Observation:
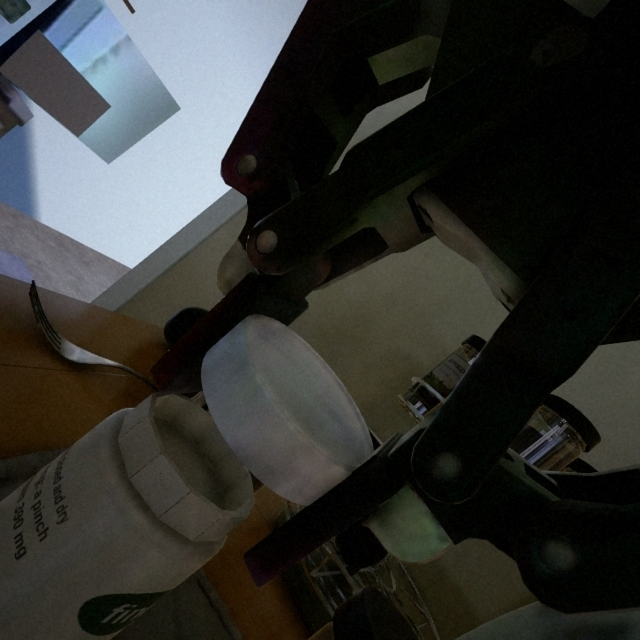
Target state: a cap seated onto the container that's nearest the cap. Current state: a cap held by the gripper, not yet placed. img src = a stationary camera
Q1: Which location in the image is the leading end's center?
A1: (273, 417)
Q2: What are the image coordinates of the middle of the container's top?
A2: (206, 449)
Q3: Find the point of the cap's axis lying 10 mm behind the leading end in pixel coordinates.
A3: (306, 390)
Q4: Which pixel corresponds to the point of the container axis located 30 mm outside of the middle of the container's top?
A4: (304, 369)
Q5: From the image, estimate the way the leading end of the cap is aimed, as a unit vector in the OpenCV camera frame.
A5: [-0.74, 0.64, 0.22]
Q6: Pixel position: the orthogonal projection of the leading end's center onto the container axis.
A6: (266, 400)
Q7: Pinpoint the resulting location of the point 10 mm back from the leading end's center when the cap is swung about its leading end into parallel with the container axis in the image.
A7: (308, 389)
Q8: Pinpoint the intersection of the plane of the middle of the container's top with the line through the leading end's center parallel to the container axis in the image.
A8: (210, 469)
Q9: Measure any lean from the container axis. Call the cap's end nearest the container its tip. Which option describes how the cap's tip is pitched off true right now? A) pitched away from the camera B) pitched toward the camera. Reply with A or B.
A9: A
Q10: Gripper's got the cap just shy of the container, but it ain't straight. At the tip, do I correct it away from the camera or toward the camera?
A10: Toward
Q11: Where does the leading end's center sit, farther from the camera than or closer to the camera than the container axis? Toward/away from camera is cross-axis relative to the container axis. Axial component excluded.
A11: closer
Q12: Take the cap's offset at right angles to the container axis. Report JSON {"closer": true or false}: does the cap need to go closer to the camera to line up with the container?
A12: {"closer": false}
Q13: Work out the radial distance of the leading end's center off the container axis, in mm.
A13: 6
